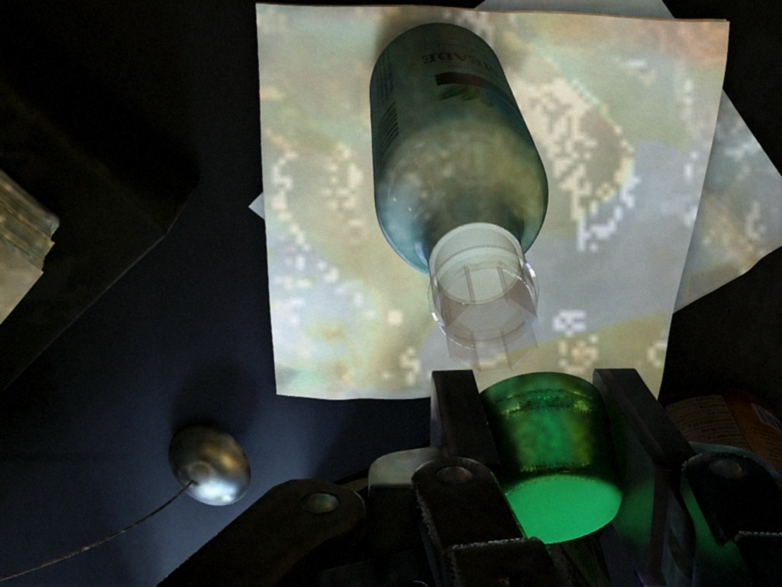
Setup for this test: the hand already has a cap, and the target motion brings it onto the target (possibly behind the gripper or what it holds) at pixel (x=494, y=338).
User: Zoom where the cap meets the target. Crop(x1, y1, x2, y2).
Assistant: crop(290, 120, 710, 540)
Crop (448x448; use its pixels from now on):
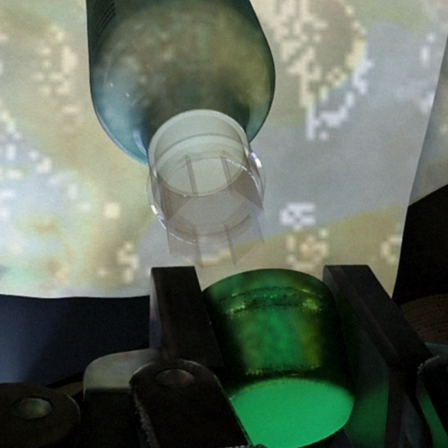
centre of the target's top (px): (217, 232)
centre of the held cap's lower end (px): (259, 312)
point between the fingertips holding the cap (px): (256, 316)
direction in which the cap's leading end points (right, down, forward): [-0.06, -0.74, 0.67]
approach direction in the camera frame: [-0.03, -0.53, 0.85]
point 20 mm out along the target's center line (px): (231, 294)
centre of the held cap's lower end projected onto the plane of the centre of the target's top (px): (230, 201)
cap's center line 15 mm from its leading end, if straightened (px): (274, 374)
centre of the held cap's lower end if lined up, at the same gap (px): (243, 346)

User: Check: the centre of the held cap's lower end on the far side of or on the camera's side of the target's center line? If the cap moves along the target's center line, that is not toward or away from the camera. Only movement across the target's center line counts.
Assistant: camera's side

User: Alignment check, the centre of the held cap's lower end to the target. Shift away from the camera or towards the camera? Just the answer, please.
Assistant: away

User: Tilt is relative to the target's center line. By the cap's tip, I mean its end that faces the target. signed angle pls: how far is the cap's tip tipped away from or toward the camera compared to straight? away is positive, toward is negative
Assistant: -15.8°

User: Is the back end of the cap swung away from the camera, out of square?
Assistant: Yes
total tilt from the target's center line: 16.0°
